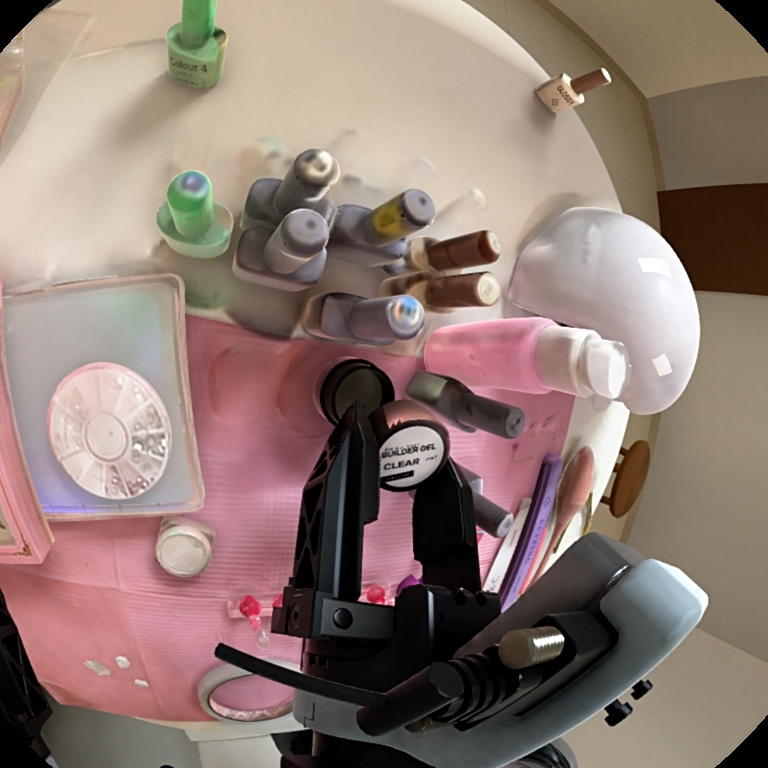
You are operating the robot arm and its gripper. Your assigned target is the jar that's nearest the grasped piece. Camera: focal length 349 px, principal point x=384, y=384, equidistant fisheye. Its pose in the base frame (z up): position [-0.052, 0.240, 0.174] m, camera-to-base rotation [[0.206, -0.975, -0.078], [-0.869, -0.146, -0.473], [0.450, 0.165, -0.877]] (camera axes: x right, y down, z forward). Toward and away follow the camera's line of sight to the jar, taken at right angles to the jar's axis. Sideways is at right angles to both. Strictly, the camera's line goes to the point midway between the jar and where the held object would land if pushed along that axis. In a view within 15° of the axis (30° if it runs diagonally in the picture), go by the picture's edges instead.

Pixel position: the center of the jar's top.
x=364, y=400

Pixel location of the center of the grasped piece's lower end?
x=397, y=437

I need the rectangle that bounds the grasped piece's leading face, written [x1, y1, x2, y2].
[355, 399, 436, 472]

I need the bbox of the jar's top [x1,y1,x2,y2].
[331, 365, 394, 433]

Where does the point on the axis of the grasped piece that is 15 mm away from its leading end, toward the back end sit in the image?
x=410, y=457

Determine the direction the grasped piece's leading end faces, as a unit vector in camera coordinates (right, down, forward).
[-0.30, -0.40, 0.87]

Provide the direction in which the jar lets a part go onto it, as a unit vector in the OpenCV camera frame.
[-0.45, -0.16, 0.88]

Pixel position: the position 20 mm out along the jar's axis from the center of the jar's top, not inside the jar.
x=384, y=410

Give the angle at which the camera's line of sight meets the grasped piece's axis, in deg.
38°

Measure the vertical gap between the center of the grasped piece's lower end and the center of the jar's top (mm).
22.8 mm

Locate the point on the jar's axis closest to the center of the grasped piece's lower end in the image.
x=387, y=411

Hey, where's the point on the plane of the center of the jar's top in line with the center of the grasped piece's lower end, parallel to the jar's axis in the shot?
x=374, y=423

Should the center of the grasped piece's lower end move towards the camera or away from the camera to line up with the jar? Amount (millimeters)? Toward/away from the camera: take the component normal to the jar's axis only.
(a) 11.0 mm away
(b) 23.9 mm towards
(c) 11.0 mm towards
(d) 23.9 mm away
c

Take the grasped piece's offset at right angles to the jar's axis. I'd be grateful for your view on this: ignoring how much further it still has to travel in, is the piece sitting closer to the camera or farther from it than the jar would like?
farther

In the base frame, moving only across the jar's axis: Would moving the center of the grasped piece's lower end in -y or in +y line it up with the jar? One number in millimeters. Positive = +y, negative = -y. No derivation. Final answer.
+7.7

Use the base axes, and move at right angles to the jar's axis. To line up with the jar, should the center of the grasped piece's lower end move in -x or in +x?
+x

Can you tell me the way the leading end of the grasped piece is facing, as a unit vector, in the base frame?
[0.26, -0.09, -0.96]

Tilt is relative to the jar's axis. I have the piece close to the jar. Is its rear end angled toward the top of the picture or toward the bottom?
Bottom

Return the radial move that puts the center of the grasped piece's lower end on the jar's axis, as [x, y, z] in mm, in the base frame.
[10.8, 7.7, 0.0]
